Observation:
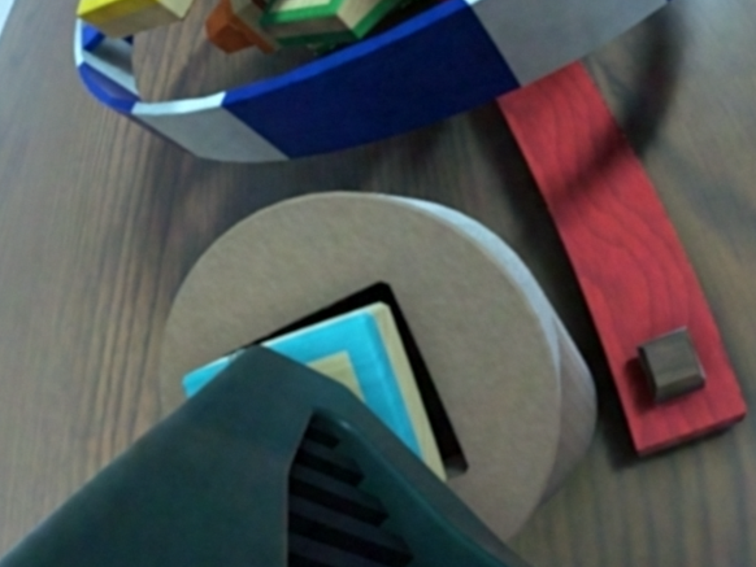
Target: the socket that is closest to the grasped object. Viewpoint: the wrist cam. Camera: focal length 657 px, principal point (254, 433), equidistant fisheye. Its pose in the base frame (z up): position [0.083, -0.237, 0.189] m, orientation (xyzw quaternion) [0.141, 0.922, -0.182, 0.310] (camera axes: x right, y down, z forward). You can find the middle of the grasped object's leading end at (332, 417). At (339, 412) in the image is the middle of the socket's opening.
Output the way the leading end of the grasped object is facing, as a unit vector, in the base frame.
[0.03, -0.59, -0.81]
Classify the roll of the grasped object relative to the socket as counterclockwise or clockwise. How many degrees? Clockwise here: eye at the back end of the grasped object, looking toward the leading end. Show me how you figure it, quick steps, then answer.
Across its leading end, its midline runs from (300, 329) to (363, 501)
Matched to the socket, that would run from (292, 332) to (370, 499)
So it's rolled about 5° clockwise
Answer: Clockwise, 5°
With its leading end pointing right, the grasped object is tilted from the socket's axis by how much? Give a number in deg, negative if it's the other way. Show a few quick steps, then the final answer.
Leading end at (332, 417)
10 mm back along its center line: (313, 436)
If it were straight, that would be at (311, 435)
The difference has a component of 2.1 px right
At about 6.11 px/mm, that's 2.1 / 6.11 = 0.3 mm
Its back end leans asin(0.3 / 10) = 2° that way, so its leading end points left
Answer: -2
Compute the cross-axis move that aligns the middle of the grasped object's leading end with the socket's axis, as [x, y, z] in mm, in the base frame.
[0.0, 0.1, -0.1]
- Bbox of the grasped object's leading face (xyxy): [221, 299, 449, 518]
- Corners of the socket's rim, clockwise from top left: (217, 358), (386, 277), (471, 472), (298, 526)
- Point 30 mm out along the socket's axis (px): (268, 474)
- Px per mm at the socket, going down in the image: 5.5
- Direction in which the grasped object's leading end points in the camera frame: [0.40, -0.31, 0.86]
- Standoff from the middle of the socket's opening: 3.6 mm
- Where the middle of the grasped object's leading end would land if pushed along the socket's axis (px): (339, 411)
